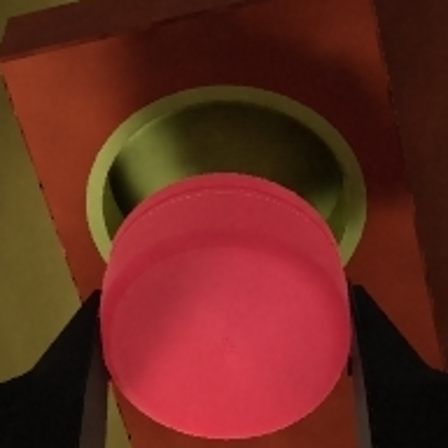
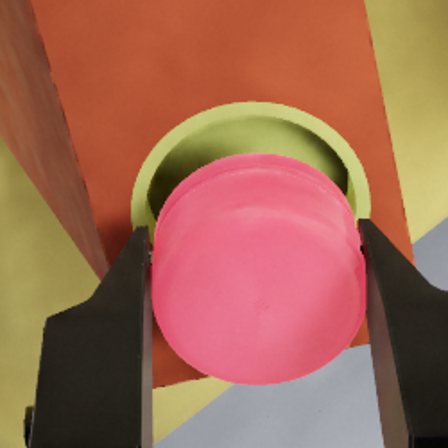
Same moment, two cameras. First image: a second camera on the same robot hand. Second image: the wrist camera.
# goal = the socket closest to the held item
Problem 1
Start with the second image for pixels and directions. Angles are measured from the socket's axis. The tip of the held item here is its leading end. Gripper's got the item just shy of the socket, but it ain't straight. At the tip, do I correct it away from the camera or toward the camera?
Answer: Away
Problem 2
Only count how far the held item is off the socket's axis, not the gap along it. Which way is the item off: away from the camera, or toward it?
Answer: toward
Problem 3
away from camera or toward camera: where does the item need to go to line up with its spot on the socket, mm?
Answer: away from camera, 2.2 mm
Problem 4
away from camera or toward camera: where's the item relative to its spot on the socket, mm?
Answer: toward camera, 2.2 mm
